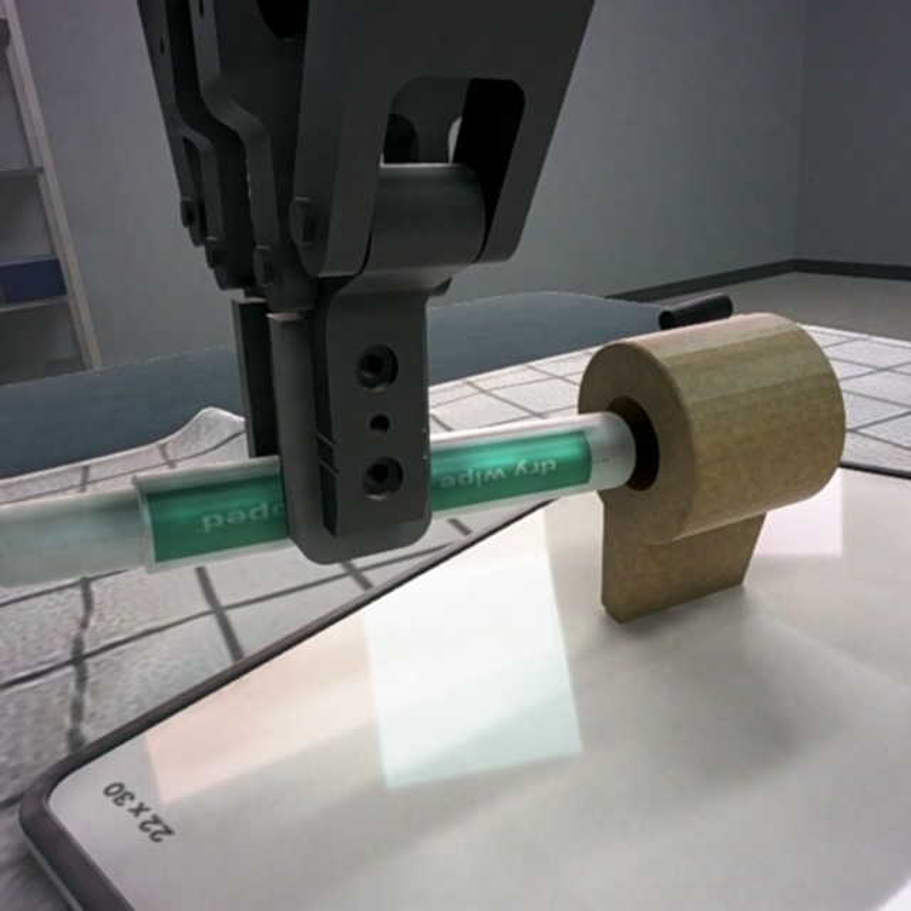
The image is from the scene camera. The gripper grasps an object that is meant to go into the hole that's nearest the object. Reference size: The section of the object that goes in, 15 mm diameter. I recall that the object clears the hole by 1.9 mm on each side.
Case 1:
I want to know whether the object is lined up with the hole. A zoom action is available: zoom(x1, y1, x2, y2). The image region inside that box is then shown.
zoom(420, 290, 760, 630)
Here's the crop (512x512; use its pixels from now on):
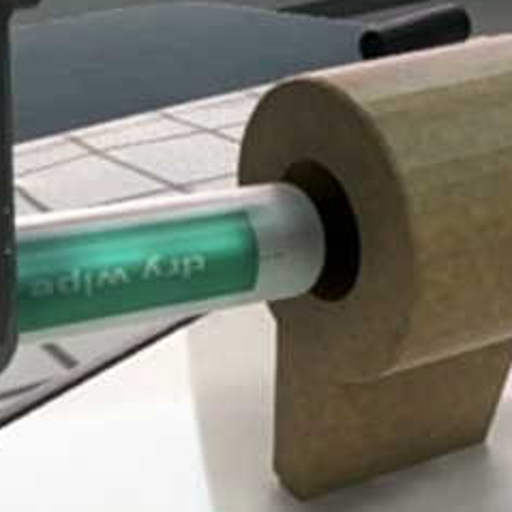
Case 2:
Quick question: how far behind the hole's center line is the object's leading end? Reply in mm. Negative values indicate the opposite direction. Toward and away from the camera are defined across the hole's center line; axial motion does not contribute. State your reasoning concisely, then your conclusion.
Leading end at (292, 238), hole at (316, 230)
Gap along the axis ≈ 1.2 mm
Pushed straight in, it lands at (300, 236)
Its miss has a component of 16.7 px away from the viewer
Scale that way ≈ 4.07 px/mm
Offset = 16.7 / 4.07 = 4.1 mm
=> 4.1
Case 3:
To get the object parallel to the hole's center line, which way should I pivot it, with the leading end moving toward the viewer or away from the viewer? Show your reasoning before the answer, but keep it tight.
If it were straight, the object would be seen about 59° from end-on
It's seen about 53° from end-on
Its tail end leans 59 - 53 = 6° toward the viewer, so its leading end points away from the viewer
=> toward
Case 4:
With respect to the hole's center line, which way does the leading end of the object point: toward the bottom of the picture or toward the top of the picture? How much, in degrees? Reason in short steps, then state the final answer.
Leading end at (292, 238)
30 mm back along its center line: (93, 270)
If it were straight, that would be at (85, 289)
The difference has a component of 16.3 px toward the top of the picture
At about 8.21 px/mm, that's 16.3 / 8.21 = 2.0 mm
Its tail end leans asin(2.0 / 30) = 4° that way, so its leading end points toward the bottom of the picture
=> down, 4 degrees
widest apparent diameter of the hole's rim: 147 px
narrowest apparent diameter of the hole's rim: 79 px
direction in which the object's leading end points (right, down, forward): [0.89, -0.13, 0.44]
